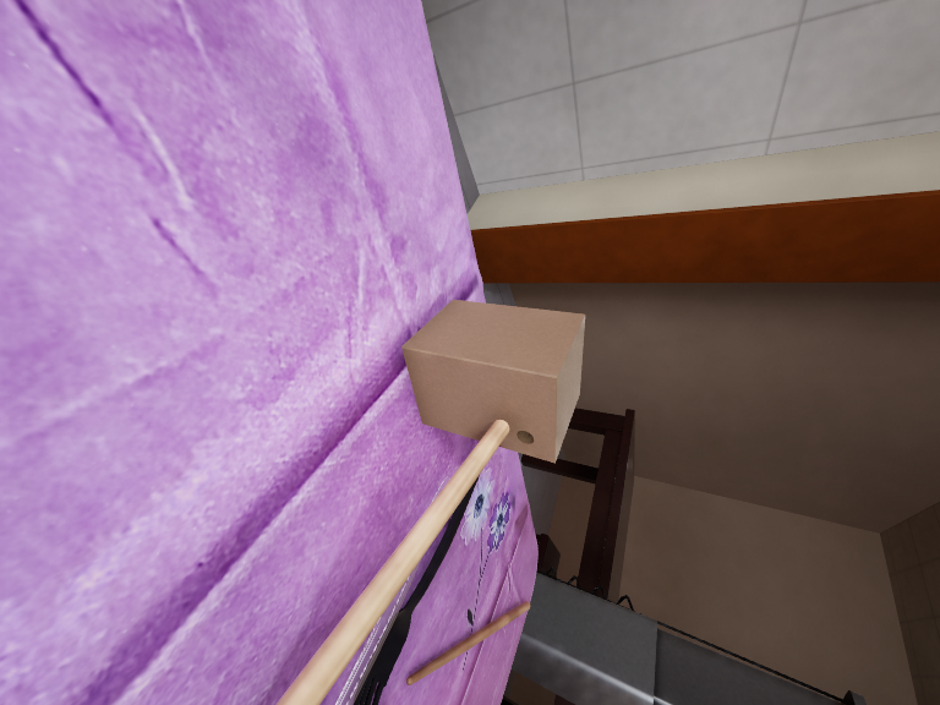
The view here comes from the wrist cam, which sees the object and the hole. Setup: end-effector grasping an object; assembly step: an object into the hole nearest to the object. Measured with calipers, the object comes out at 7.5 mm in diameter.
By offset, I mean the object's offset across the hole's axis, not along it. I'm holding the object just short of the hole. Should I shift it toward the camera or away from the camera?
I should shift it away from the camera.

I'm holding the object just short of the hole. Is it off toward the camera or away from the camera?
It's off toward the camera.

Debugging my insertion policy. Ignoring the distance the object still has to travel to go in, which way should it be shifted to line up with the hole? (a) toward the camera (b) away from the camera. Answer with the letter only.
b

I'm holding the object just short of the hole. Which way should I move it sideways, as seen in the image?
Right.

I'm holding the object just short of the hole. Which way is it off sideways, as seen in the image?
Left.

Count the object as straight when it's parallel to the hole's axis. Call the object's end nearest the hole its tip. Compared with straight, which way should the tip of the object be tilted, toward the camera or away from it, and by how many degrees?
Toward the camera, 8°

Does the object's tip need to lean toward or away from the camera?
It needs to lean toward the camera.

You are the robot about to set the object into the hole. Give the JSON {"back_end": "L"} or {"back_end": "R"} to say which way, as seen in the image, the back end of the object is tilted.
{"back_end": "L"}

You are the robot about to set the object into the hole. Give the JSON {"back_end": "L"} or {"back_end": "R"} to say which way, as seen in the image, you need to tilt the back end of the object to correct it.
{"back_end": "R"}
